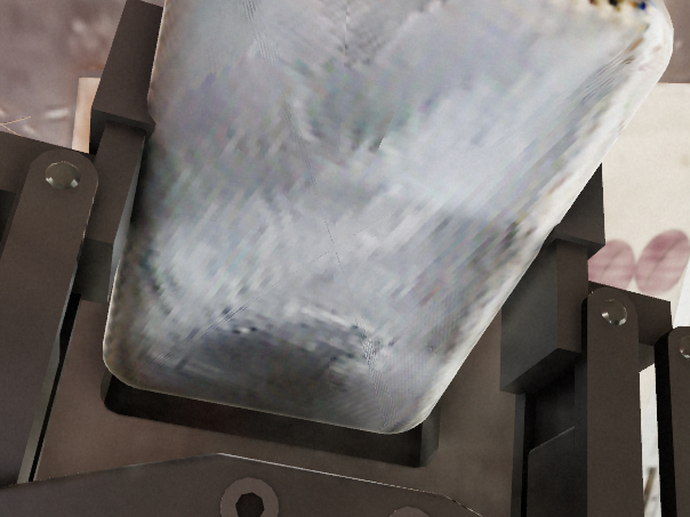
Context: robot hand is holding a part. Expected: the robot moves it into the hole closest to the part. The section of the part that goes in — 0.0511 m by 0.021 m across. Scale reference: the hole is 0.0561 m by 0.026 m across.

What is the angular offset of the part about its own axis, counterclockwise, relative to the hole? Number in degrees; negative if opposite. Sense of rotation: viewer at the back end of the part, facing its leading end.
1
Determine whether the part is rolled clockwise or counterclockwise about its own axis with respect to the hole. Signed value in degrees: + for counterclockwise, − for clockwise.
1
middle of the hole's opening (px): (282, 368)
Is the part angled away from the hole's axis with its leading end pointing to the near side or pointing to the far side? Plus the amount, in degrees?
near side, 12°
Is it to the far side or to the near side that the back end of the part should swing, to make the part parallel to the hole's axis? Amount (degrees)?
near side, 12°
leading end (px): (270, 367)
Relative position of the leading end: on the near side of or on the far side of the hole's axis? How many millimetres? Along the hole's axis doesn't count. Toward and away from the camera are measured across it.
near side, 2 mm
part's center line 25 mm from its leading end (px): (305, 264)
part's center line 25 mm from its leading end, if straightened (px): (296, 293)
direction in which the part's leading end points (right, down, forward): [-0.27, 0.67, 0.69]
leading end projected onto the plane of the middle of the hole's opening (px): (267, 375)
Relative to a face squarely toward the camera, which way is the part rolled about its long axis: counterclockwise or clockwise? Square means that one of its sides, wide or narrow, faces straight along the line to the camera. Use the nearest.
counterclockwise
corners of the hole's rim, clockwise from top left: (133, 269), (444, 333), (437, 472), (93, 409)
